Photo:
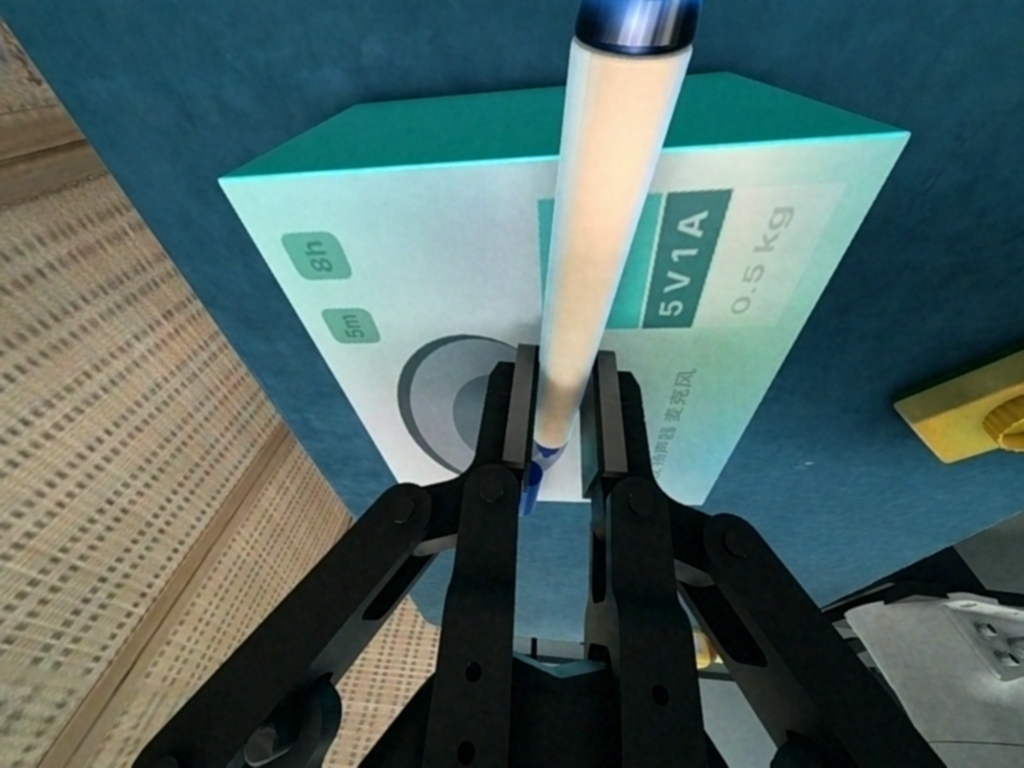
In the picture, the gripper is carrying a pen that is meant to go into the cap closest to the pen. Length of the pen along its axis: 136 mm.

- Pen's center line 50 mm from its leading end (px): [559, 390]

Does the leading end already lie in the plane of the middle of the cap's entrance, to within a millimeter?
No
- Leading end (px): [546, 453]
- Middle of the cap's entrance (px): [527, 472]
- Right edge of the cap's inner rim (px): [541, 475]
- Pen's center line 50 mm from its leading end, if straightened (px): [565, 366]

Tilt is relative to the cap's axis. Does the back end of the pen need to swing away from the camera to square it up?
Yes

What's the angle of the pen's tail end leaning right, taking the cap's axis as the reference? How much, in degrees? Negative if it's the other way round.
-0.7
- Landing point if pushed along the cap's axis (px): [542, 470]
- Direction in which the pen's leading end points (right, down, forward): [0.00, 0.55, 0.83]

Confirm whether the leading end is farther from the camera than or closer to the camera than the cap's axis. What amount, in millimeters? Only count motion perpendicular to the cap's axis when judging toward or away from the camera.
Farther, 2.9 mm

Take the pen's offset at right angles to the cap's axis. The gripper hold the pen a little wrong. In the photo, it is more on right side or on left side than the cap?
Right side

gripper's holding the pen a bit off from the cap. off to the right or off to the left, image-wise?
to the right
